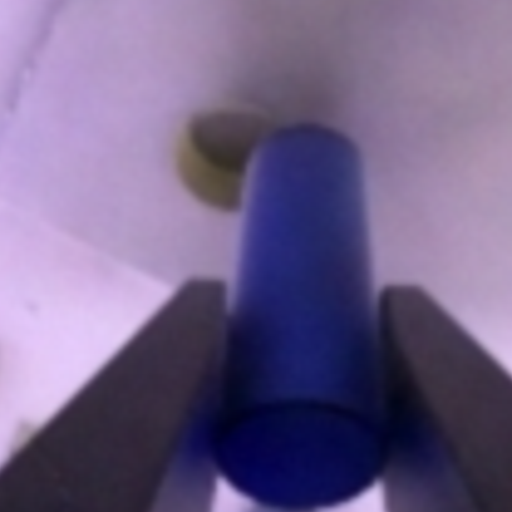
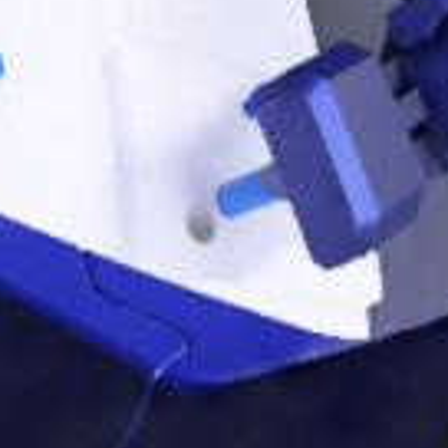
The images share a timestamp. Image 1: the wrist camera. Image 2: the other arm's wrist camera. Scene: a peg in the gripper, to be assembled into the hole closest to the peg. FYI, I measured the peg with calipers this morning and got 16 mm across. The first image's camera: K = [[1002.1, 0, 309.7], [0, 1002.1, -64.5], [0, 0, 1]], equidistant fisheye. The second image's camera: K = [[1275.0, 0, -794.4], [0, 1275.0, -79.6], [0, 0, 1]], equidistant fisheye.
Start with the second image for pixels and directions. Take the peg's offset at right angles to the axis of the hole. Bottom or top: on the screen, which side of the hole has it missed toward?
top
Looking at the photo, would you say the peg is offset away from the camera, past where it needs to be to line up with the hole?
Yes
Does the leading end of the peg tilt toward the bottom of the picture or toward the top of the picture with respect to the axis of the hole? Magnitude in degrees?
Up, 10 degrees
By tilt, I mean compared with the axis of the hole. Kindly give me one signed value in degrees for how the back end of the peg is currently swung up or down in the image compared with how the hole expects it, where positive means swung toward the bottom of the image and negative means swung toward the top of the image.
+10°
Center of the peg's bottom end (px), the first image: [307, 174]
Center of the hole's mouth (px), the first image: [233, 157]
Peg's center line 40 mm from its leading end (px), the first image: [301, 389]
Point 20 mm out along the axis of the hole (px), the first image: [222, 217]
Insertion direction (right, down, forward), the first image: [-0.01, -0.17, 0.99]
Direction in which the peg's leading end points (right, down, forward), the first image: [0.01, -0.33, 0.94]
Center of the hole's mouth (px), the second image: [200, 224]
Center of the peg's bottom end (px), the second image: [228, 200]
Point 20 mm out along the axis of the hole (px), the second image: [230, 204]
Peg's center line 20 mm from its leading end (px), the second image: [261, 187]
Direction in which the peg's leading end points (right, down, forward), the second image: [-0.05, 0.42, 0.91]
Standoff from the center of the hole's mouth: 10.5 mm
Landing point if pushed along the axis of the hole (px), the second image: [212, 211]
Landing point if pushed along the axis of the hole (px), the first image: [306, 145]
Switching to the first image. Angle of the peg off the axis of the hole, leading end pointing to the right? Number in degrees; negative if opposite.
0
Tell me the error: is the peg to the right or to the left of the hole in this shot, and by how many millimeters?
To the right, 10.3 millimeters
